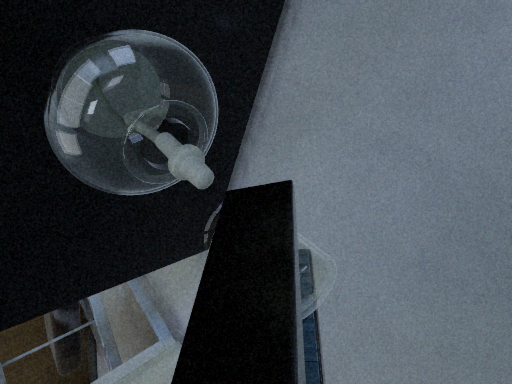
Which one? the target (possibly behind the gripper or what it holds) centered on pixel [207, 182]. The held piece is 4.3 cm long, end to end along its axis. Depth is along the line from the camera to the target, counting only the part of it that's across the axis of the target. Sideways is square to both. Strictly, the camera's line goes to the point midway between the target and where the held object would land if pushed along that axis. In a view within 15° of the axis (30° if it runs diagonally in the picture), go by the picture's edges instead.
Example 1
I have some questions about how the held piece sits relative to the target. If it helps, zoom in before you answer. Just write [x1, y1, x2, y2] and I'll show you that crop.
[160, 150, 320, 310]
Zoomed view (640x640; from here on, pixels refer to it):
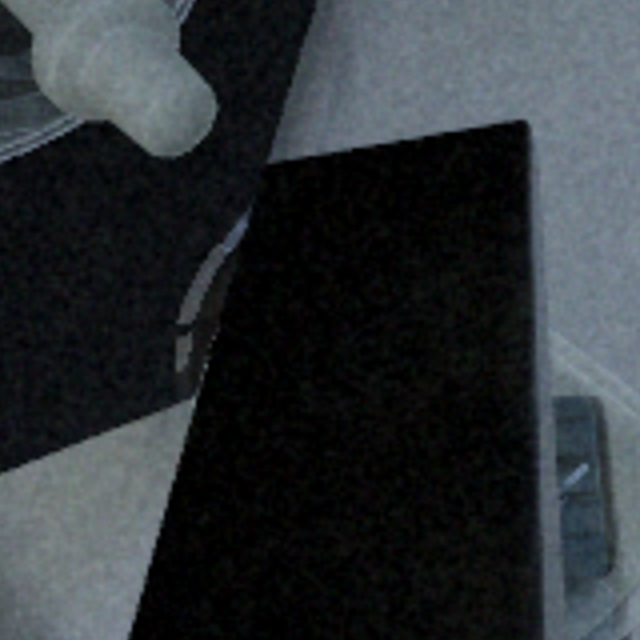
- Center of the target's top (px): [189, 129]
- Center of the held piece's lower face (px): [324, 308]
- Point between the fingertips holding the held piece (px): [452, 332]
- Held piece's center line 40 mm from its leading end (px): [604, 569]
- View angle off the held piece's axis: 47°
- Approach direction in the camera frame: [-0.65, -0.56, 0.51]
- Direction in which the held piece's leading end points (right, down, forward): [-0.57, -0.40, 0.71]
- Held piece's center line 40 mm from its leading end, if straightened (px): [623, 607]
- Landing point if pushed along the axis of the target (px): [179, 163]
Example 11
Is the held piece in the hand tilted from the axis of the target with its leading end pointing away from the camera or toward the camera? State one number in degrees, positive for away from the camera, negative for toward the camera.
15
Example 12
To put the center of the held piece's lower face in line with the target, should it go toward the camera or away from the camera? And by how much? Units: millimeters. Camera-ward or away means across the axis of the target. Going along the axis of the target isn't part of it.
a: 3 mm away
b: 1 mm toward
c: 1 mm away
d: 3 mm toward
d
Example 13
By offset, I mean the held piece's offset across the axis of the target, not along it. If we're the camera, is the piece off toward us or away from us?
away from us
